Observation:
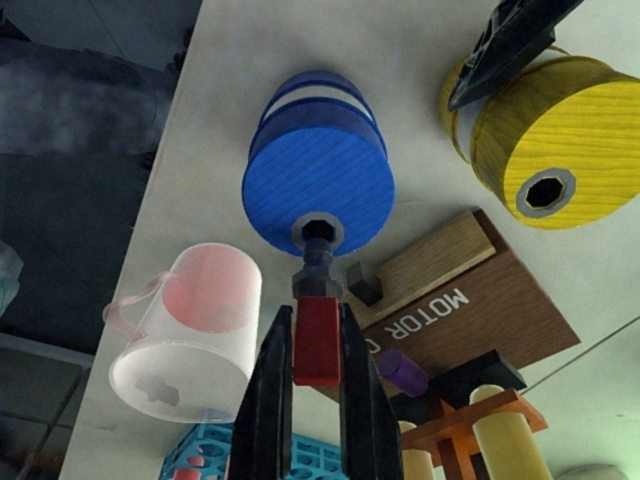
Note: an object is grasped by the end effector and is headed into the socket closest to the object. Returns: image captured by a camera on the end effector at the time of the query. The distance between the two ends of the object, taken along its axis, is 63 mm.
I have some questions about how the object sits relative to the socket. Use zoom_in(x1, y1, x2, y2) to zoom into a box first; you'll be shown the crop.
zoom_in(260, 200, 390, 330)
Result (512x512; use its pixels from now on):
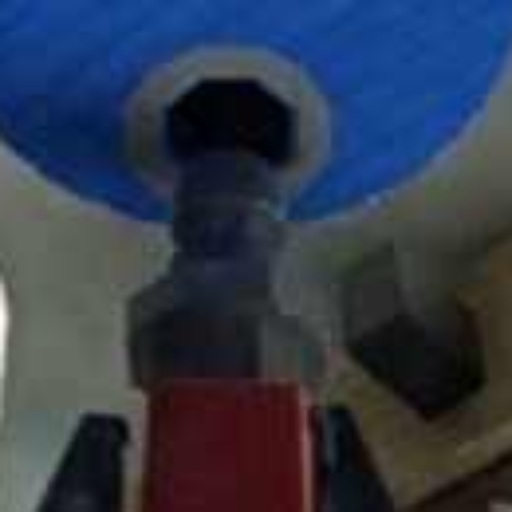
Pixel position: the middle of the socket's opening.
(227, 134)
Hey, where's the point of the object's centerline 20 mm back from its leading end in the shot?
(227, 330)
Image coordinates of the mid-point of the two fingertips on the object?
(226, 402)
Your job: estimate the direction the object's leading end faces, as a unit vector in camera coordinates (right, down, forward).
[0.00, -0.72, 0.69]
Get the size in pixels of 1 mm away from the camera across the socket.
7.7
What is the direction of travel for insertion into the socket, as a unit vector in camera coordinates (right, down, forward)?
[-0.01, -0.59, 0.81]
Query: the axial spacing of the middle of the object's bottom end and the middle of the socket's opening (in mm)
2.8
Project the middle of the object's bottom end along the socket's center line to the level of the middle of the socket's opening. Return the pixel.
(229, 162)
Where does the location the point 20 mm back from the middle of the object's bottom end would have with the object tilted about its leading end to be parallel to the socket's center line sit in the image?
(230, 305)
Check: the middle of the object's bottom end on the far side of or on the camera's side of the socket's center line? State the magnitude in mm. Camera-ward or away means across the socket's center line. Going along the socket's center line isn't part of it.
3.6 mm to the far side
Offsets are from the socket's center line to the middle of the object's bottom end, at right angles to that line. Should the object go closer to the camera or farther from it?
Closer
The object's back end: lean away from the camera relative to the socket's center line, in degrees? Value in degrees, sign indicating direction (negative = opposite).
10.1
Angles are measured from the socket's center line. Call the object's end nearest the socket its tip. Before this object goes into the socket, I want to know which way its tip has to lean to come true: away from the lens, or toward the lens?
Away from the lens
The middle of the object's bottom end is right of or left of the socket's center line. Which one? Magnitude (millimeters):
0.1 mm right
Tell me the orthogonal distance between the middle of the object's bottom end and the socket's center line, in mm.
3.7
